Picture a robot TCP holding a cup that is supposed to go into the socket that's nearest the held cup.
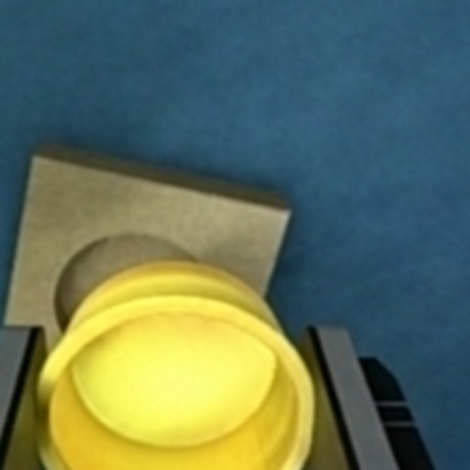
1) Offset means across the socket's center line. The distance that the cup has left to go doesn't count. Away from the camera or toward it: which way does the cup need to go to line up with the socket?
away
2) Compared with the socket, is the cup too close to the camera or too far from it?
Too close
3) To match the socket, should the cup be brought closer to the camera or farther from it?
Farther
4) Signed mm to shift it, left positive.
10 mm
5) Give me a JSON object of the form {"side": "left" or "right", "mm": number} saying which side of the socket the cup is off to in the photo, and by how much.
{"side": "right", "mm": 10}
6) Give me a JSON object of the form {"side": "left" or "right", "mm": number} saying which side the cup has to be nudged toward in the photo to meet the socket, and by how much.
{"side": "left", "mm": 10}
